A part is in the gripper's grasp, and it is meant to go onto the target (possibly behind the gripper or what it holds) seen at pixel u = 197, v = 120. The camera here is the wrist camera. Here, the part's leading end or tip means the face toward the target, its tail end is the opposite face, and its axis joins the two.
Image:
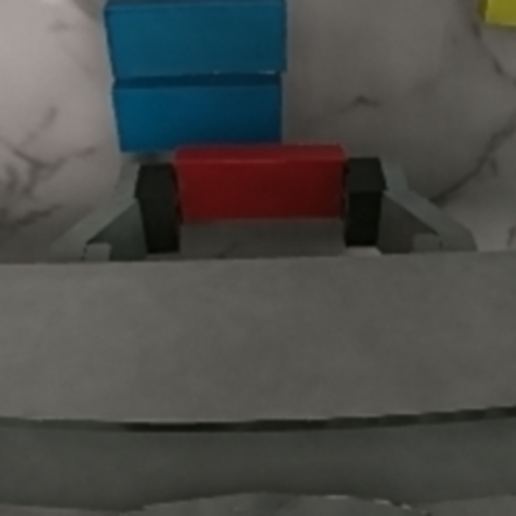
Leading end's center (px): [259, 173]
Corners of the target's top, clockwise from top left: [109, 89], [283, 85], [281, 150], [119, 154]
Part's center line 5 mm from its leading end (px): [260, 185]
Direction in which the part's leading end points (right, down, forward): [0.02, -0.66, 0.75]
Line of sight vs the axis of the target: 33.8°
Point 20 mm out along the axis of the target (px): [193, 167]
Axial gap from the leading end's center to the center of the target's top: 4.3 mm
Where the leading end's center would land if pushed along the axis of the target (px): [259, 163]
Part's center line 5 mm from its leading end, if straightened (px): [260, 185]
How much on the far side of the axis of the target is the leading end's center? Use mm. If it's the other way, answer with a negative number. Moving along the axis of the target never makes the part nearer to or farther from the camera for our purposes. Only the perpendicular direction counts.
+13.7
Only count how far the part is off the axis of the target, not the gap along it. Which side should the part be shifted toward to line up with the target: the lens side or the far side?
the lens side
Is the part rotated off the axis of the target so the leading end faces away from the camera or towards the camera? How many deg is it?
Away, 0.6°
